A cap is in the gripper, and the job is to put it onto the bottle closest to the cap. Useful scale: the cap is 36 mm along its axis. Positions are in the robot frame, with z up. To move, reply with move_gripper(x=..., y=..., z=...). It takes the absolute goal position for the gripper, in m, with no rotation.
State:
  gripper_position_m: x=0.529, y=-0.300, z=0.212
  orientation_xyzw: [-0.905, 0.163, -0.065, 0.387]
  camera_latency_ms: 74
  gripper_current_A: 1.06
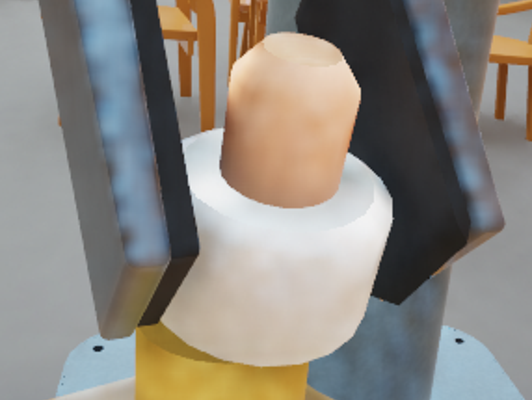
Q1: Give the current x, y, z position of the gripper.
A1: x=0.529, y=-0.300, z=0.212
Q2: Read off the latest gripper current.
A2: 1.06 A
